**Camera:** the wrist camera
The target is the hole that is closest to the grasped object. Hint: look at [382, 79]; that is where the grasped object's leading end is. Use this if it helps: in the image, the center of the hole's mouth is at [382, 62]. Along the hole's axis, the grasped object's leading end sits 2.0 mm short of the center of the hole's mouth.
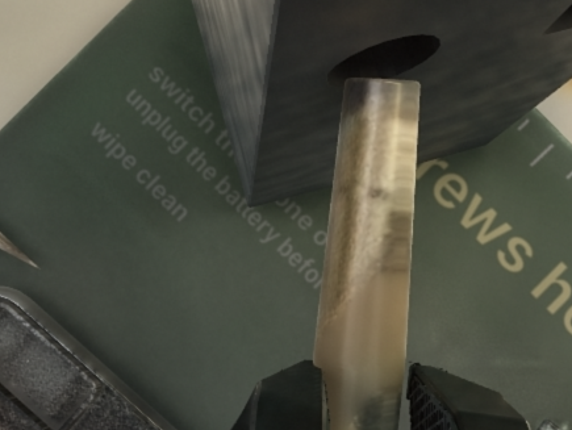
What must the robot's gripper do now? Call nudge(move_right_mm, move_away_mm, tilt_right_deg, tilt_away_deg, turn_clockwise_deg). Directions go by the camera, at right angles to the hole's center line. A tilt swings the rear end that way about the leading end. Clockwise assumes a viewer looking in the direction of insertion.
nudge(0.5, 0.2, 21, -14, 0)
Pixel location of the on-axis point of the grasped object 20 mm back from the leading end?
[368, 243]
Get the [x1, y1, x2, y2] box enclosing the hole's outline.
[326, 34, 440, 87]
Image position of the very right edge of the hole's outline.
[440, 42]
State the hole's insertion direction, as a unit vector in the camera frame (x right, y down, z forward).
[-0.26, -0.96, -0.02]
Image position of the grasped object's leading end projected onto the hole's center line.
[387, 78]
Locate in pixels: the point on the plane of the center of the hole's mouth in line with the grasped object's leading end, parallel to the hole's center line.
[378, 63]
